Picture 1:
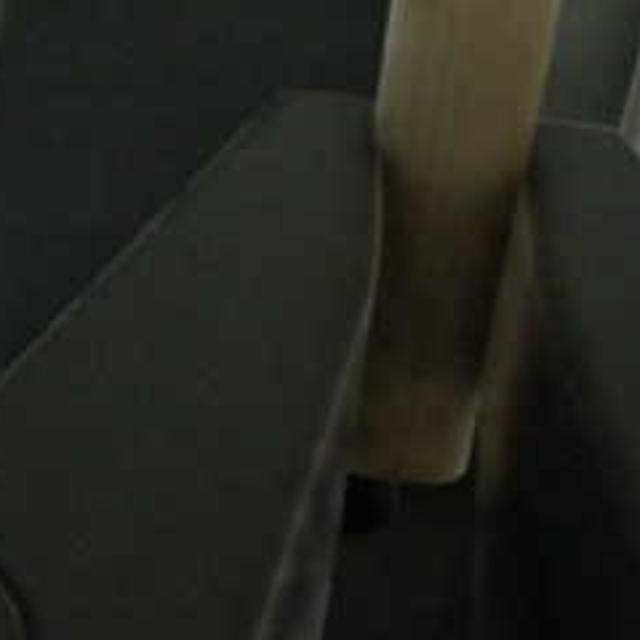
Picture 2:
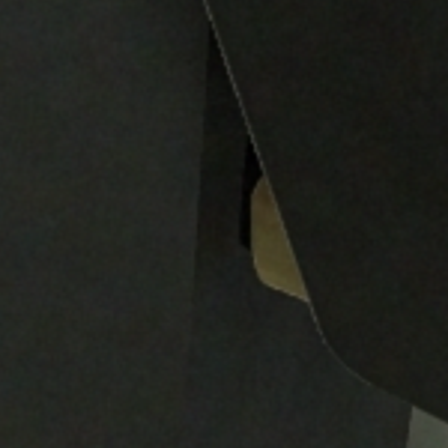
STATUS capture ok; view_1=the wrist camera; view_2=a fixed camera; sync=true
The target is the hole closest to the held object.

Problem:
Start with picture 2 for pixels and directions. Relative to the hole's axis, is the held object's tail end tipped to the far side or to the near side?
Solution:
near side

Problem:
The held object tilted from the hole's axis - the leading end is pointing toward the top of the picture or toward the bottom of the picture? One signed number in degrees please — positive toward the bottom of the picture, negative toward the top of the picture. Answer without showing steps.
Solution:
+3

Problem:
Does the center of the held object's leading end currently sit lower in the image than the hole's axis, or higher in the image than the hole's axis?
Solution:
lower

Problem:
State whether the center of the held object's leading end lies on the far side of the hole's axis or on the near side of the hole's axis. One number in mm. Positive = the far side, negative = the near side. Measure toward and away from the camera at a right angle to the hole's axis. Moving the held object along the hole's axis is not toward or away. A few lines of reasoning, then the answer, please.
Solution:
Picture 2: leading end at (283, 208), hole at (289, 156)
Picture 1: leading end at (399, 434), hole at (303, 462)
Let g be the gap along the axis, d the offset away from picture 2's camera, and s the offset downward in picture 2
s ≈ 2.3 mm
In picture 2 it looks 0.6 mm out along the axis: 0.91 g + 0.41 d = 0.6
In picture 1 it looks 4.0 mm across the axis (right is positive): -0.77 d + 0.64 s = 4.0
Solving: g = 2.1 mm, d = -3.3 mm
=> -3.3
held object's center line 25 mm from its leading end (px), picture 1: (472, 12)
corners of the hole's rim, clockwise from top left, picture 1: (218, 390), (401, 400), (394, 539), (201, 528)
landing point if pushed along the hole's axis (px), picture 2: (242, 190)
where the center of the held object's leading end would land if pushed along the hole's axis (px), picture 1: (397, 470)
